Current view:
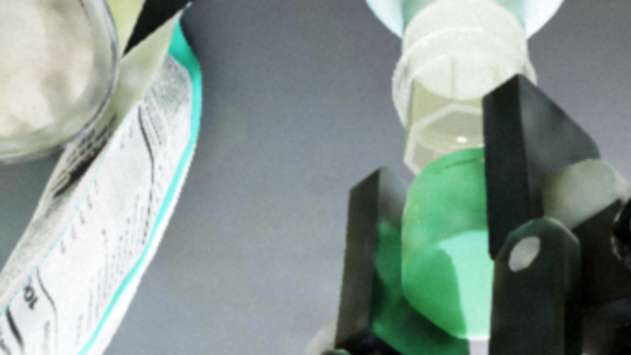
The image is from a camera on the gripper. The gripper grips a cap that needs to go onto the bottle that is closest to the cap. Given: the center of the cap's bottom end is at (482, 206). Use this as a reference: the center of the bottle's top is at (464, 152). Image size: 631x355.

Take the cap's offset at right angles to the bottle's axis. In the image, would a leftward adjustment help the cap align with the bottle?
Yes

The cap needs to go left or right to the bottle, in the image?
Left

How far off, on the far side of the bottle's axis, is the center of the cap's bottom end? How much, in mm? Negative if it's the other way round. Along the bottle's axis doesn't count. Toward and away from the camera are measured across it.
4.3

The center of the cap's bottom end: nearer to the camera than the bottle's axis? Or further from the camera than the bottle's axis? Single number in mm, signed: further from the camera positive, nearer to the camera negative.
4.3

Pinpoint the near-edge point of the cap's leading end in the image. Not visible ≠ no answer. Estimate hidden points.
(482, 146)

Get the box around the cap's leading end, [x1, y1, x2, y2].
[406, 146, 559, 261]

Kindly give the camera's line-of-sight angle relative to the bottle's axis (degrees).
38.9°

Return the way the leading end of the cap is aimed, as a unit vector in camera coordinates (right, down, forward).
[0.00, -0.60, 0.80]

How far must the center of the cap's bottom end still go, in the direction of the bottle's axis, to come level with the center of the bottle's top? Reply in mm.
8.7 mm

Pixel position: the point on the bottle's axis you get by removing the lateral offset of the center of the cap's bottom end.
(464, 186)

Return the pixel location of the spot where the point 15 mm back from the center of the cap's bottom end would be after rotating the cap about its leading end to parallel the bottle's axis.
(484, 271)

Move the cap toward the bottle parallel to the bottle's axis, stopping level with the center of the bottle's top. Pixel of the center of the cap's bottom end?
(481, 172)

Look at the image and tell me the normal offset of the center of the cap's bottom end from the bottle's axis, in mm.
5.2 mm
